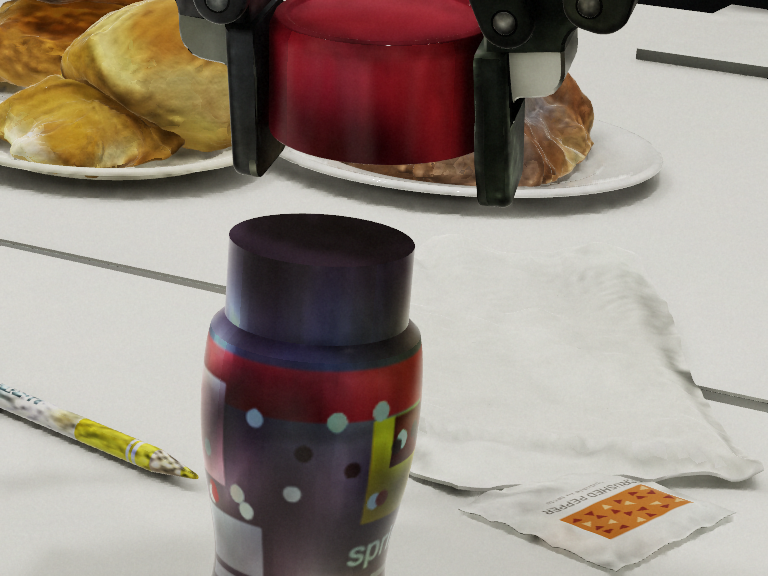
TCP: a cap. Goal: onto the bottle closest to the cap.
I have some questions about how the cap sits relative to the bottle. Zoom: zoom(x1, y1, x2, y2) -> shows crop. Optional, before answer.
zoom(180, 0, 630, 450)
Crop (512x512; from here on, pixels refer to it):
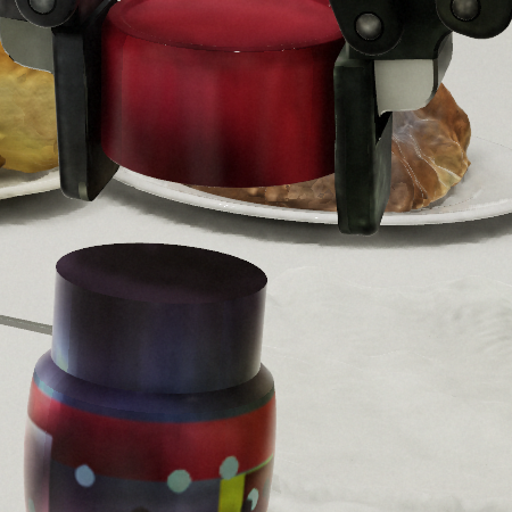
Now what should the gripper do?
Swing the cap's top 6 deg away from the camera, pivoting on its bottom. Move the cap 12.1 mm left and 17.3 mm toward the camera. Then guide it straight on.
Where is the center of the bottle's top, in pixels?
[161, 270]
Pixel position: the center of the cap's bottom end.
[229, 145]
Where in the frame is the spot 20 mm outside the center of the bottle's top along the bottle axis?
[167, 172]
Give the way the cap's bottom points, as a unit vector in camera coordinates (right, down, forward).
[-0.03, 0.92, 0.40]
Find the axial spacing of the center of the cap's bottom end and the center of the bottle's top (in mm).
22.0 mm
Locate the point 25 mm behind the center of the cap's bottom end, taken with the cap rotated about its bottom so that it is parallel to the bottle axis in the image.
[237, 22]
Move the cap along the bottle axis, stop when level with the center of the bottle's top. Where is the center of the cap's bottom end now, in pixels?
[223, 250]
